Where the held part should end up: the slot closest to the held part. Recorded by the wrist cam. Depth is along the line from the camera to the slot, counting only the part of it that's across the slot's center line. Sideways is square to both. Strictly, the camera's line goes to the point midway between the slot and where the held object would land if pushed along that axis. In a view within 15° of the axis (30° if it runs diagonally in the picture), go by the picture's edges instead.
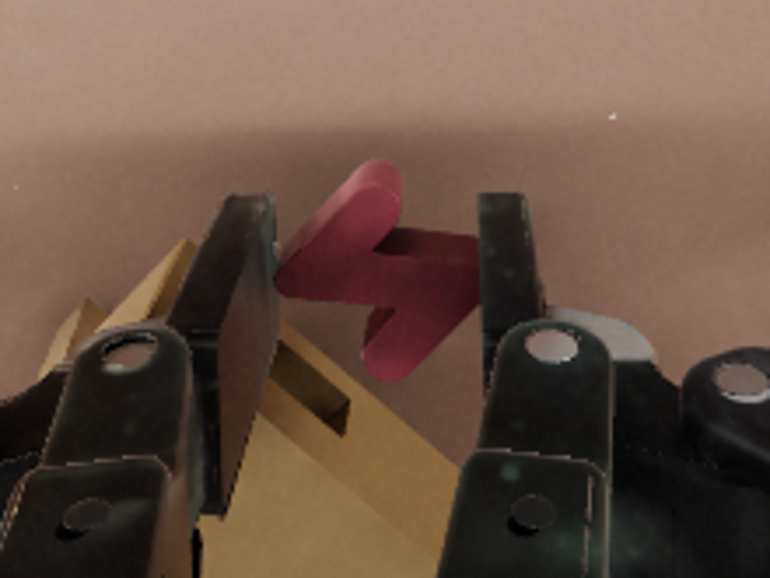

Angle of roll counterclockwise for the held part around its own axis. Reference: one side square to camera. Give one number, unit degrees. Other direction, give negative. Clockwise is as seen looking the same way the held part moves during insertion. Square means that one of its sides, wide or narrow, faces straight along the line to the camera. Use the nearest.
+18

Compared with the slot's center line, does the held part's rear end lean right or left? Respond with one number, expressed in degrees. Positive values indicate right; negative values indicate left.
-1

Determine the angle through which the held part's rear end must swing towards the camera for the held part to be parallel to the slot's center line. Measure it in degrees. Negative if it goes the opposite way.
+1

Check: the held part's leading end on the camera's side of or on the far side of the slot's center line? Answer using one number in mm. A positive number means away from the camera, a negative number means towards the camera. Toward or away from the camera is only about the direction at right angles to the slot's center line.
-9.5

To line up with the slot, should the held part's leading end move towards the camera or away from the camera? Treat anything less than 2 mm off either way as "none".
Away

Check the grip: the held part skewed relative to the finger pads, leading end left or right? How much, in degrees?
44° left

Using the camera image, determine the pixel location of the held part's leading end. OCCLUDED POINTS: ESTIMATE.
(331, 323)

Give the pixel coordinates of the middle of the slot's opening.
(287, 368)

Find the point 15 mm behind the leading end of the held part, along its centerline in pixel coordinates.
(400, 251)

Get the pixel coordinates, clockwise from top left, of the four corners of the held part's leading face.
(276, 258), (391, 354), (388, 390), (266, 289)

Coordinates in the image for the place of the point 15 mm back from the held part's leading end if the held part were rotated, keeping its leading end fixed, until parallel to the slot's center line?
(401, 252)

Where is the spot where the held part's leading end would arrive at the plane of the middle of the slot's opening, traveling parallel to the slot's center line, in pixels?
(260, 394)
